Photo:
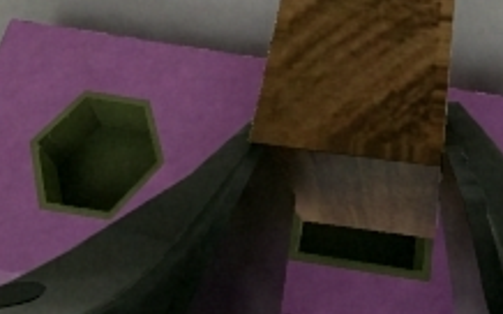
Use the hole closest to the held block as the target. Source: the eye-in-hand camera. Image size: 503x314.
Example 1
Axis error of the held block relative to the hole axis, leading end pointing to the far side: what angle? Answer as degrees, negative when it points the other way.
5
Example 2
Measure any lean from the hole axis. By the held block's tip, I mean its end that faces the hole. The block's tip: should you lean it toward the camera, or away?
toward
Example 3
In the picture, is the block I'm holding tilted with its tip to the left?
No
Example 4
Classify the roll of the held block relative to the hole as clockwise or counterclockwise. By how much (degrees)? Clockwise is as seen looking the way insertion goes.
0°
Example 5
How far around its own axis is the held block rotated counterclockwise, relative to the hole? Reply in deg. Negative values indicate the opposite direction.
0
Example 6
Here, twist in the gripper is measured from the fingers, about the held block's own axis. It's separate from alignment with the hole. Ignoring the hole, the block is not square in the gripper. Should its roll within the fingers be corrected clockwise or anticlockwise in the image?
Anticlockwise
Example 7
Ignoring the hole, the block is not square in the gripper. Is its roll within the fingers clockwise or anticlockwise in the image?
Clockwise
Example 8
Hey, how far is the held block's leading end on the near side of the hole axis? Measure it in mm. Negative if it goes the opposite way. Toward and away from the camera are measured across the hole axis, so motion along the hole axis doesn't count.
0
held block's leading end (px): (376, 159)
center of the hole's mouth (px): (367, 195)
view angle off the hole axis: 16°
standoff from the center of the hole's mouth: 27 mm
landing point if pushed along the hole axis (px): (366, 193)
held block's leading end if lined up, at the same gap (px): (377, 160)
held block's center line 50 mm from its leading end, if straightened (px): (404, 64)
